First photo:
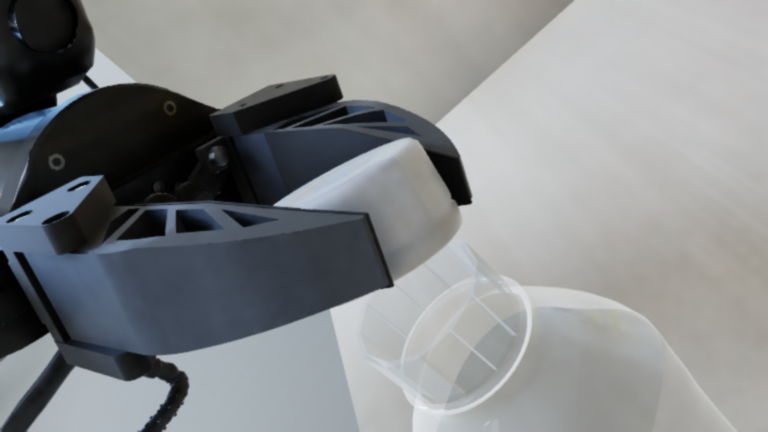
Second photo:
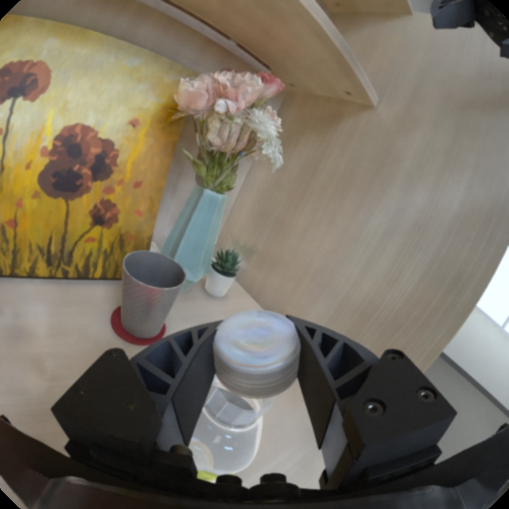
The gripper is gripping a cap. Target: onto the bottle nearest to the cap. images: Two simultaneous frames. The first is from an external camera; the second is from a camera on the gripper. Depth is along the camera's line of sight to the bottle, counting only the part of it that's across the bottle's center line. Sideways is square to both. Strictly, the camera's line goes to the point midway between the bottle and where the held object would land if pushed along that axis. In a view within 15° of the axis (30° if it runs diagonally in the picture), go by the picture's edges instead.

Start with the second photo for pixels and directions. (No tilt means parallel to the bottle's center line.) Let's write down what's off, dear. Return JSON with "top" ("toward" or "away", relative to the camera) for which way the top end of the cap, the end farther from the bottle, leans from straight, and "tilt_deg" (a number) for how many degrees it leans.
{"top": "toward", "tilt_deg": 13}

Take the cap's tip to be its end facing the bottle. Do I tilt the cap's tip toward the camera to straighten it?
Yes.

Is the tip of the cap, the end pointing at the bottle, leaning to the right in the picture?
Yes

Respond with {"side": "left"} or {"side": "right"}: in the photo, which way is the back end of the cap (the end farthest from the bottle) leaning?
{"side": "left"}

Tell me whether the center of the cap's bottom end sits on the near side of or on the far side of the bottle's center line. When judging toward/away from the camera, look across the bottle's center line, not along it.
far side

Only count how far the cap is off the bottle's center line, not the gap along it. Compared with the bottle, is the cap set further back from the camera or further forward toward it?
Further back
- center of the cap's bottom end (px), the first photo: [379, 260]
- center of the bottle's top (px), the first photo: [413, 299]
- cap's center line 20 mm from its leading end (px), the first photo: [336, 180]
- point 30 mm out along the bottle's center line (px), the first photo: [324, 221]
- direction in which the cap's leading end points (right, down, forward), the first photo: [0.46, 0.87, 0.20]
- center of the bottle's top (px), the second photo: [245, 384]
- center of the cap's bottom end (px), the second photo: [257, 364]
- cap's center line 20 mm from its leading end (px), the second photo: [257, 335]
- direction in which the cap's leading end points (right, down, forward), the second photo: [0.00, 0.92, 0.39]
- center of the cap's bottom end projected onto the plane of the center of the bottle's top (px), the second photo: [245, 381]
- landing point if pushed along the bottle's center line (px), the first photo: [420, 296]
